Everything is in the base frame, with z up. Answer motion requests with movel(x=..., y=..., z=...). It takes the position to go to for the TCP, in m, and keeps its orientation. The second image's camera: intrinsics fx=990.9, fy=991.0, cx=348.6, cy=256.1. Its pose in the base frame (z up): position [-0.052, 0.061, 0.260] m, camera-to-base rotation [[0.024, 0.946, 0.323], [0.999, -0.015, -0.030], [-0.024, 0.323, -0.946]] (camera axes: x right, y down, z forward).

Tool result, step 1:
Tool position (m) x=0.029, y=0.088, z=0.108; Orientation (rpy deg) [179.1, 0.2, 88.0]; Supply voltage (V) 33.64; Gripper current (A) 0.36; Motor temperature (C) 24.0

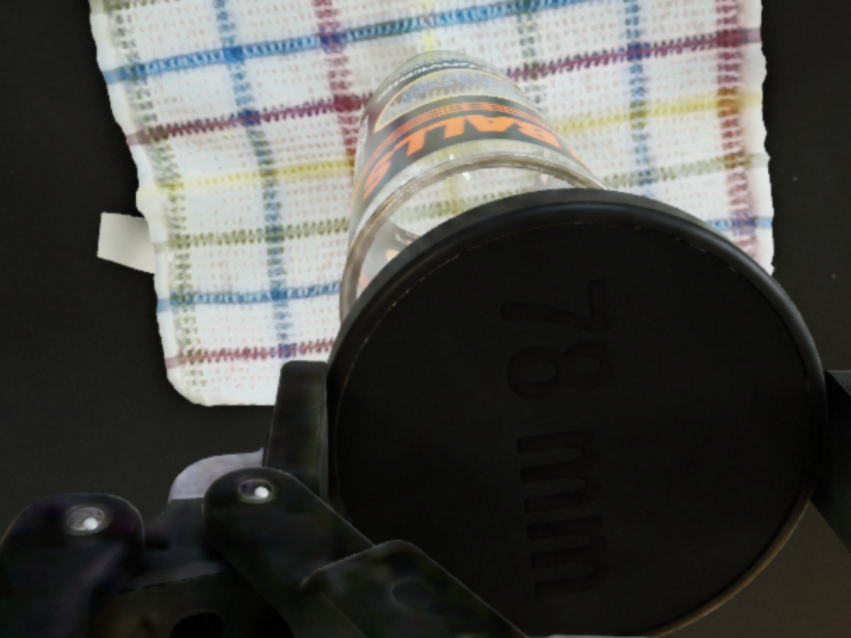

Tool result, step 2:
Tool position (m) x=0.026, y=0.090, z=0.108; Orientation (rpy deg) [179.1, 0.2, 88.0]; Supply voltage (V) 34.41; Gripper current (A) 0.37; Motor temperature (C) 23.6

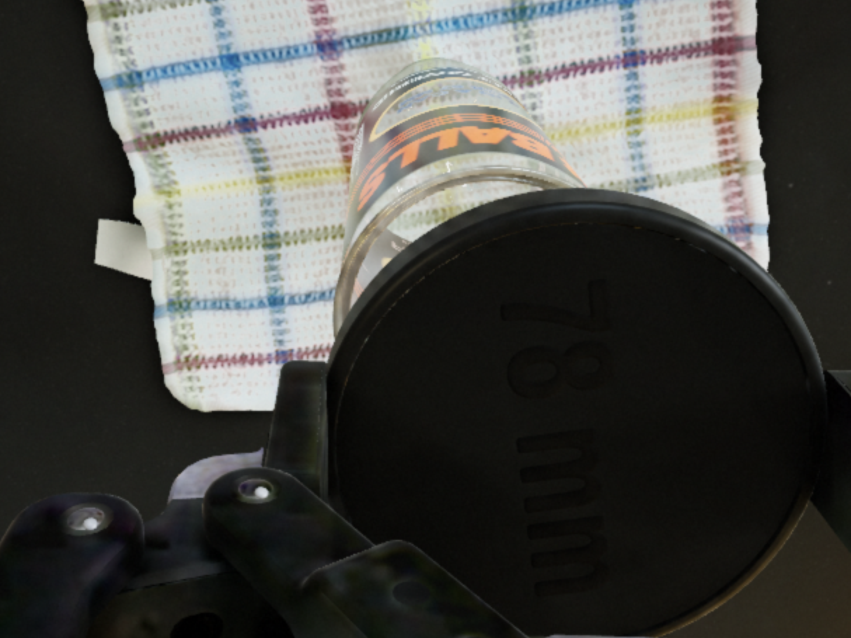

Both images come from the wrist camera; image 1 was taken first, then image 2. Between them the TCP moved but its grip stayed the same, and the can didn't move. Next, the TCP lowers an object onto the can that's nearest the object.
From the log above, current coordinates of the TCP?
x=0.026, y=0.090, z=0.108

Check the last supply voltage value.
34.41 V
